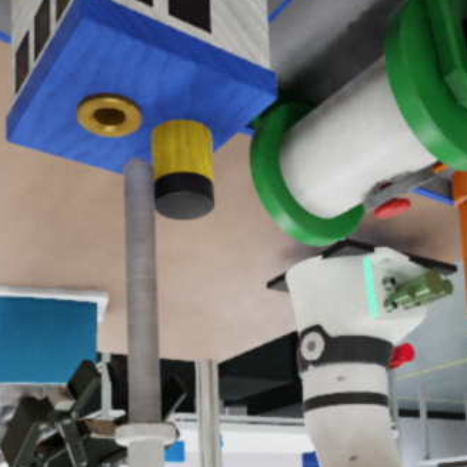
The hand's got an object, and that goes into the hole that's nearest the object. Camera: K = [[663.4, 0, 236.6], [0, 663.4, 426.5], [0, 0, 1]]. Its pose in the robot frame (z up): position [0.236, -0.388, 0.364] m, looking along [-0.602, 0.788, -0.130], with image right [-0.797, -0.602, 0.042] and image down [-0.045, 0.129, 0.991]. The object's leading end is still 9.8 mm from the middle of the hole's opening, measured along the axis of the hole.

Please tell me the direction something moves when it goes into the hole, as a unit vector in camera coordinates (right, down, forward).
[-0.04, -0.99, 0.13]
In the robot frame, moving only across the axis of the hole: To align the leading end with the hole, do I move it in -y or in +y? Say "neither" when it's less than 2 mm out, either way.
neither
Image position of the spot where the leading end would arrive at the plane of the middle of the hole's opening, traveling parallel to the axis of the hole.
(137, 128)
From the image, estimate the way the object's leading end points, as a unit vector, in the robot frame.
[-0.02, 0.04, -1.00]
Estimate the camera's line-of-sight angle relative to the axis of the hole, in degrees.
58
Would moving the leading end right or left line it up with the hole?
Left
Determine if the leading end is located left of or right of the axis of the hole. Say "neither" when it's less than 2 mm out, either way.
Right
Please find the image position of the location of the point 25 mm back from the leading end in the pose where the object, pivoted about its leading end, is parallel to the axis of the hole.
(140, 251)
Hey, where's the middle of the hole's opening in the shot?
(109, 119)
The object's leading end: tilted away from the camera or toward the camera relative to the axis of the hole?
Away
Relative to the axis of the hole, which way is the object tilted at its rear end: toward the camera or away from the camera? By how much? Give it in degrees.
2° toward
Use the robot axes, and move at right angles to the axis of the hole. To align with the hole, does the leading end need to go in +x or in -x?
+x
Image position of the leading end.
(138, 162)
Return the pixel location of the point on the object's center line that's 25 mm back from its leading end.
(140, 250)
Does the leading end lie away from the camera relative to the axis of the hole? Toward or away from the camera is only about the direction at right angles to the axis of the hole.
Yes
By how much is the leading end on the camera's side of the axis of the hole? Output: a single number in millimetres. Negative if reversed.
-3
